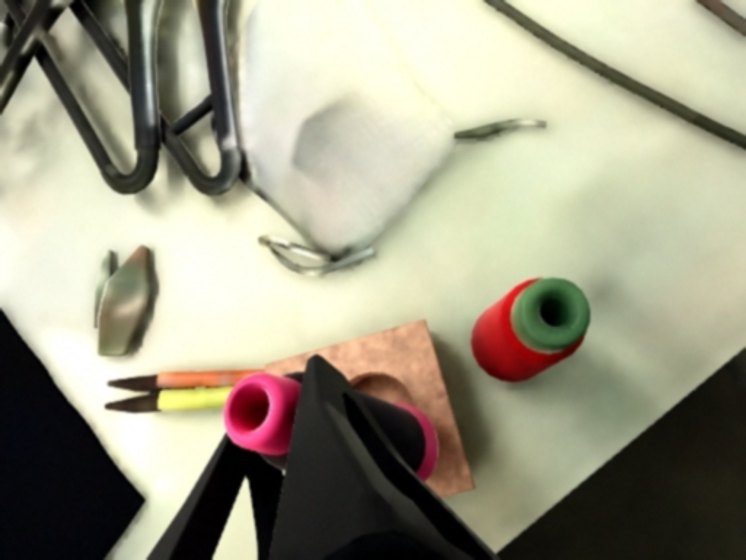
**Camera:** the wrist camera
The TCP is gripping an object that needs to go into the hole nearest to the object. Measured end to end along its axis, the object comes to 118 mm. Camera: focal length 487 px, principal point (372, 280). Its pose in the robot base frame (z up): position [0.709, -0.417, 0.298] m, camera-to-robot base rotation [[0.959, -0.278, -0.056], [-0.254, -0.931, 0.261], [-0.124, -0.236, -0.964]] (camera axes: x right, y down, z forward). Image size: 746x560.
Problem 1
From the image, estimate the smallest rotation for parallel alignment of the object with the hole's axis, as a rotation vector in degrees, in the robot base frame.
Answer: [13, 13, 0]
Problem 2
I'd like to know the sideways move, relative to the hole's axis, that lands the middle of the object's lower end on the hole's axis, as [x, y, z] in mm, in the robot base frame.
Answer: [-8.4, 17.8, 0.0]
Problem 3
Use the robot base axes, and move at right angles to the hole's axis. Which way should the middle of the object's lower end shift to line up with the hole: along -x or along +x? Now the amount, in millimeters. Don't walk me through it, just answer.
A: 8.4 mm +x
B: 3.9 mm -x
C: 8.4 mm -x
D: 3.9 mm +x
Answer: C
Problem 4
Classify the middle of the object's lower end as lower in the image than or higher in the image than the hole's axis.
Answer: Lower
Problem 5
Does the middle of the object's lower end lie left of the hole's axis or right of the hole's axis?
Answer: Right
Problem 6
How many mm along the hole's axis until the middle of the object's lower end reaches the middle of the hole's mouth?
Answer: Can't tell exactly when looking along the axis: roughly 0 to 26 mm. A look from the side would settle it.
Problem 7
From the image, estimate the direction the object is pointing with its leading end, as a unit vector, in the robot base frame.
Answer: [0.23, -0.22, -0.95]
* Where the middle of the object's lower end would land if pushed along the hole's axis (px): (399, 444)
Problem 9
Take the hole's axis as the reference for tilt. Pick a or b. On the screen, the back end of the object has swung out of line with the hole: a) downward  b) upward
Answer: b
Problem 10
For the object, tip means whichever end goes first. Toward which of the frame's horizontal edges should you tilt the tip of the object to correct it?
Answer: Toward the top edge
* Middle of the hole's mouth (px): (373, 412)
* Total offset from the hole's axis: 19.7 mm
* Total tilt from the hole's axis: 19°
